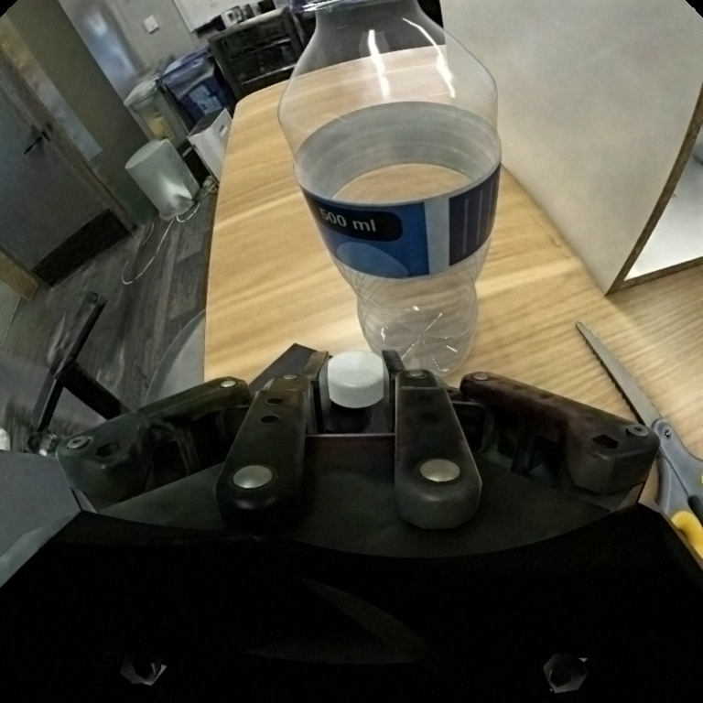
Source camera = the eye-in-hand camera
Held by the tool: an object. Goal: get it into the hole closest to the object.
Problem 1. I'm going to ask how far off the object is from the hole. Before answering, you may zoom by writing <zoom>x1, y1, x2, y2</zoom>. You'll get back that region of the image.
<zoom>300, 350, 420, 470</zoom>
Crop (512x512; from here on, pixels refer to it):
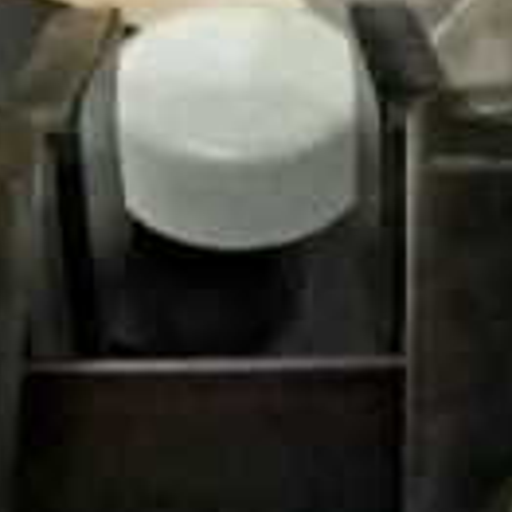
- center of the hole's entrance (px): [187, 266]
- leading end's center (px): [240, 160]
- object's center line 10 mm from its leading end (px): [236, 79]
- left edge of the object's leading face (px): [113, 156]
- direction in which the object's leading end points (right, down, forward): [0.04, 0.83, 0.55]
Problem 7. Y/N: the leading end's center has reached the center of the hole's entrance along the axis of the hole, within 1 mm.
no
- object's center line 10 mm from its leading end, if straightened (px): [254, 80]
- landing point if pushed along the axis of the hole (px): [221, 265]
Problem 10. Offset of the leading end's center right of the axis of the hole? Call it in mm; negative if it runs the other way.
3.5
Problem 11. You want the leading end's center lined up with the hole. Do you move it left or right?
left
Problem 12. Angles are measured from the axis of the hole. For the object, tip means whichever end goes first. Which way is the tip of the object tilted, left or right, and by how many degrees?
Right, 10 degrees
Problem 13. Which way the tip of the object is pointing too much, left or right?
It points too much to the right.
